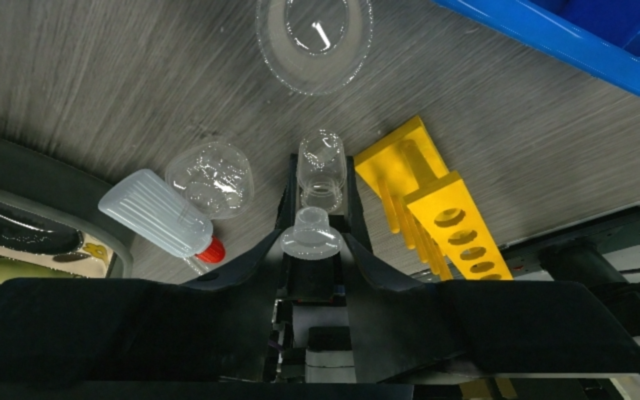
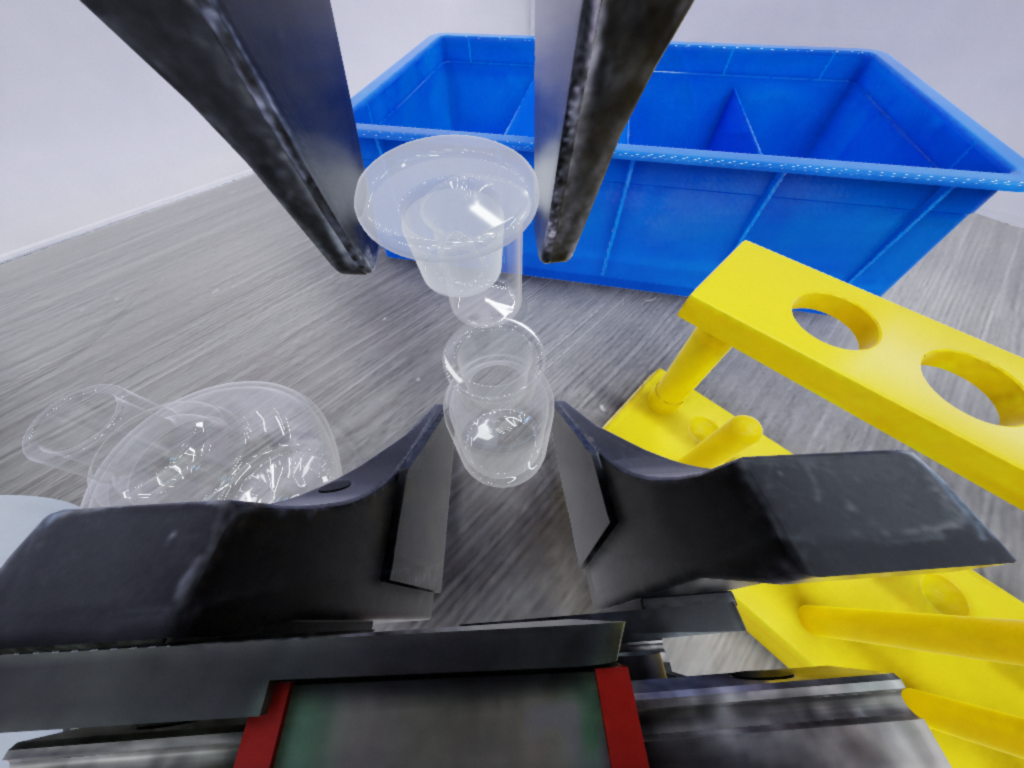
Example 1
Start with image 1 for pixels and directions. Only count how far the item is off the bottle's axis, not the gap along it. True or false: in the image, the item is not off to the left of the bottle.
False
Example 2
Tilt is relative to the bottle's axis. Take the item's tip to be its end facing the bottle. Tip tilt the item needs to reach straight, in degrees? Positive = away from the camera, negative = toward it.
+5.2°
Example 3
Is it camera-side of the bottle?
Yes.
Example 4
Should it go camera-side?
No.
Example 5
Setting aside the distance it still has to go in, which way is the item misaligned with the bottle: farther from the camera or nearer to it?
Nearer
